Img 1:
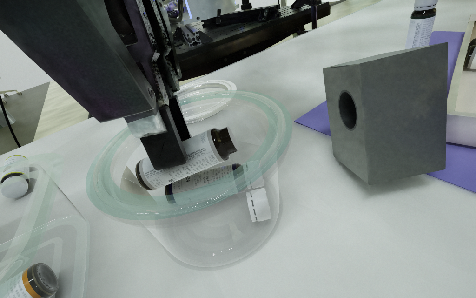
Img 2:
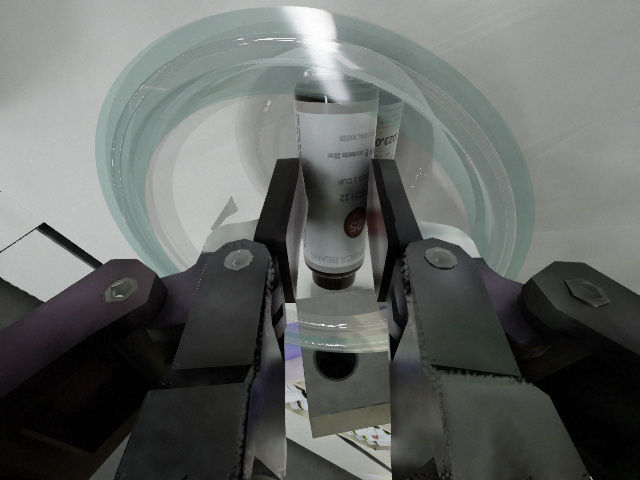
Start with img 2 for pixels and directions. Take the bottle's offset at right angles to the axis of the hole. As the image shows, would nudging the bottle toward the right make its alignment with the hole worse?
No

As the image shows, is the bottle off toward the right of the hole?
No

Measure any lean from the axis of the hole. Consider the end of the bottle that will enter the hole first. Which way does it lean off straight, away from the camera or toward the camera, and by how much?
Toward the camera, 11°

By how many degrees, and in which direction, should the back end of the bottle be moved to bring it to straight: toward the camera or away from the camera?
11°, toward the camera
